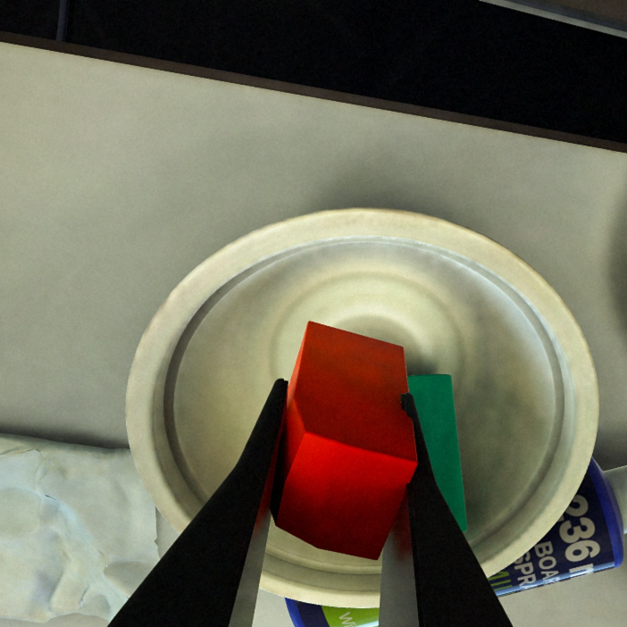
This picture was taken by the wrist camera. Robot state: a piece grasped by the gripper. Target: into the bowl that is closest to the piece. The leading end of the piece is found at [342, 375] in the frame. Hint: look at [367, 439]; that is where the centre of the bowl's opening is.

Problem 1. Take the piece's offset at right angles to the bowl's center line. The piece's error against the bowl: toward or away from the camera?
Toward
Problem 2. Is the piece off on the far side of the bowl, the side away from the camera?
No
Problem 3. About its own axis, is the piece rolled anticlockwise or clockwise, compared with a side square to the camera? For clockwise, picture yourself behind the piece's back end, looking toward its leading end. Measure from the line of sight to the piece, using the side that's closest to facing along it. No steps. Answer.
clockwise
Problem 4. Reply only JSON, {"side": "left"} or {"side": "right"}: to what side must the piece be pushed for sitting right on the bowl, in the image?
{"side": "right"}
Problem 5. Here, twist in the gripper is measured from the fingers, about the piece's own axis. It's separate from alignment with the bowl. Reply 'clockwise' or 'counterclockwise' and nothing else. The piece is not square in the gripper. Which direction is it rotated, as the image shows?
clockwise
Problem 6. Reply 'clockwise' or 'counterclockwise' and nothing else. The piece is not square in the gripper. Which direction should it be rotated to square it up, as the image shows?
counterclockwise
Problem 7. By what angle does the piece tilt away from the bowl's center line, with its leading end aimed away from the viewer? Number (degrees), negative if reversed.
1
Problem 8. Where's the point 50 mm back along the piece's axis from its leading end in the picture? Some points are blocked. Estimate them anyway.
[337, 476]
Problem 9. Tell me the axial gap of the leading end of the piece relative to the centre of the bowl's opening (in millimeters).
9 mm
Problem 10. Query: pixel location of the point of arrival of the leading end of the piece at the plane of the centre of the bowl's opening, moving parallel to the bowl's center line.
[343, 361]
